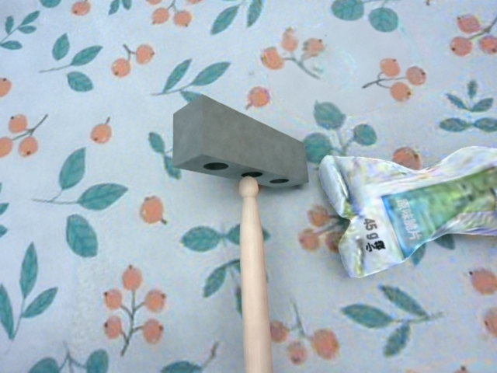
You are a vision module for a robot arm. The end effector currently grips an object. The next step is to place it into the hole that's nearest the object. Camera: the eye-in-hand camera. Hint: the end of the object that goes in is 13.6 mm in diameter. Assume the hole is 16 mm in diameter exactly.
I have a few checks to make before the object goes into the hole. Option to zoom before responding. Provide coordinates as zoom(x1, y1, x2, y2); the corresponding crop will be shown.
zoom(220, 170, 320, 270)
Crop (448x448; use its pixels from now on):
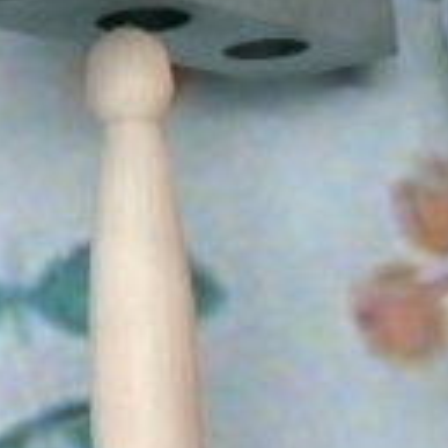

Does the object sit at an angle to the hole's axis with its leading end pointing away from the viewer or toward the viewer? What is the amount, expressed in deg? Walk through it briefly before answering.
If it were straight, the object would be seen about 75° from end-on
It's seen about 70° from end-on
Its back end leans 75 - 70 = 5° toward the viewer, so its leading end points away from the viewer
Answer: Away, 5 degrees

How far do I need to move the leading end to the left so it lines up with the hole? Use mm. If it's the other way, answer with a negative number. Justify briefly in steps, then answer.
Leading end at (125, 28), hole at (143, 21)
Gap along the axis ≈ 2.8 mm
Pushed straight in, it lands at (124, 11)
Its miss has a component of 18.6 px to the left
Scale that way ≈ 6.2 px/mm
Offset = 18.6 / 6.2 = 3.0 mm
Answer: -3.0

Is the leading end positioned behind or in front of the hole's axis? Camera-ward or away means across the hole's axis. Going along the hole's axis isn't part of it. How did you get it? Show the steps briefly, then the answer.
Leading end at (125, 28), hole at (143, 21)
Gap along the axis ≈ 2.8 mm
Pushed straight in, it lands at (124, 11)
Its miss has a component of 10.3 px toward the viewer
Scale that way ≈ 1.63 px/mm
Offset = 10.3 / 1.63 = 6.3 mm
Answer: In front

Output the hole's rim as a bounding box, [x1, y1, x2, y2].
[95, 7, 192, 33]

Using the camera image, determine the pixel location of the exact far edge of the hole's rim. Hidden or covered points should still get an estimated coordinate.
(144, 33)

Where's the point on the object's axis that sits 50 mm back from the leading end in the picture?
(144, 356)

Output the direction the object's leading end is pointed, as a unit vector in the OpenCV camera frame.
[-0.05, -0.95, 0.30]

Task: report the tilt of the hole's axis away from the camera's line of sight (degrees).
75 degrees

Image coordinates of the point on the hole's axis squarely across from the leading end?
(144, 37)
